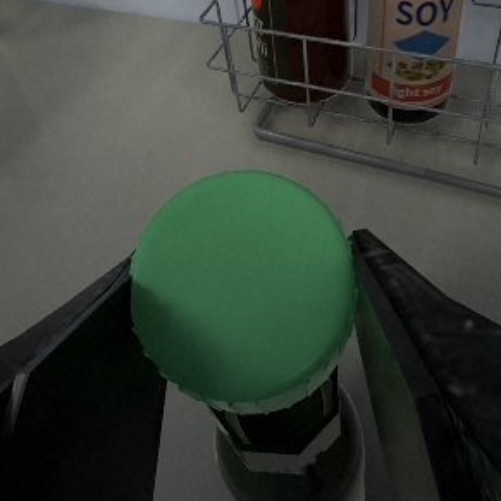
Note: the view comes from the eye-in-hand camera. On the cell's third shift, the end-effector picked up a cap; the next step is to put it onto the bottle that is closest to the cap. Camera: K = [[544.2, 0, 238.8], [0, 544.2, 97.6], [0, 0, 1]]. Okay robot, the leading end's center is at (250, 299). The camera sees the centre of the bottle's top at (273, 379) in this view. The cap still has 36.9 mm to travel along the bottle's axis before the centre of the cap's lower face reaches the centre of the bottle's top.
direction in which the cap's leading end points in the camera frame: [0.13, 0.56, 0.82]
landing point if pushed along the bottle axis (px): (271, 378)
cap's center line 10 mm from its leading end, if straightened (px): (243, 270)
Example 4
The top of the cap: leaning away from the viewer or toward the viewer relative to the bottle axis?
toward
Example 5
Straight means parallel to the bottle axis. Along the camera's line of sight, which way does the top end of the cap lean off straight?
Toward the camera
